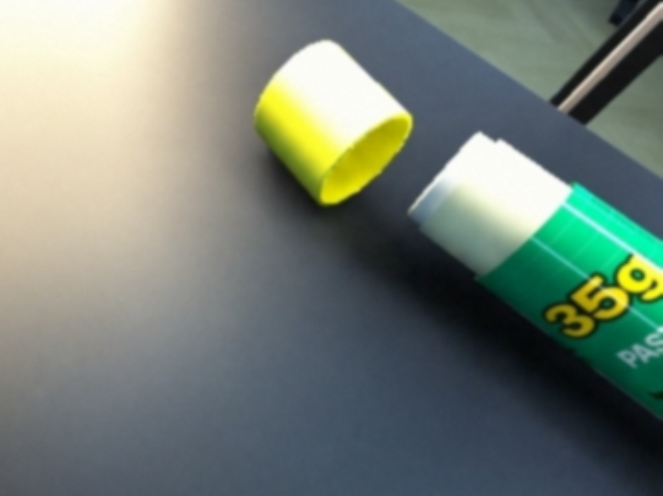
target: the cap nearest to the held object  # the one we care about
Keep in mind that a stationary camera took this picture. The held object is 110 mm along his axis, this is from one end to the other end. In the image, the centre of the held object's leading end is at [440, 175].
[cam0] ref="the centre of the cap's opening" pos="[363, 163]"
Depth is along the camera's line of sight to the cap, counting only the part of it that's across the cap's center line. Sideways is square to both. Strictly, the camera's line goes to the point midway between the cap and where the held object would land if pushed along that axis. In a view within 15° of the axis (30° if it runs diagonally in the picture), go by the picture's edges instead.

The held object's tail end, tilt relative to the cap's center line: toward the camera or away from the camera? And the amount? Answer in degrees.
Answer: away, 11 degrees

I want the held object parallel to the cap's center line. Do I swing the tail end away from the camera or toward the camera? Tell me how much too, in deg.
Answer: toward, 11 degrees

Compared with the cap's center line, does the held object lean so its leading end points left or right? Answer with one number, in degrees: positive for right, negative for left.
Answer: -8

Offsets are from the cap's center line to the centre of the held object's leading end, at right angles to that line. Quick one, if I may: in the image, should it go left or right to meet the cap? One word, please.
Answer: left

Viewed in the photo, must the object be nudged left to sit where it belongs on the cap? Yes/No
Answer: Yes

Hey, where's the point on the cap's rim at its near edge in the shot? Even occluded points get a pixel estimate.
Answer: [348, 151]

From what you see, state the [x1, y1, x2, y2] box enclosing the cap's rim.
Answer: [321, 117, 408, 203]

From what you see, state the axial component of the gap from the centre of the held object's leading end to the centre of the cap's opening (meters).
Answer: 0.0144 m

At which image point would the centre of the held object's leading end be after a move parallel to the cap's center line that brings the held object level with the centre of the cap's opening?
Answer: [403, 138]
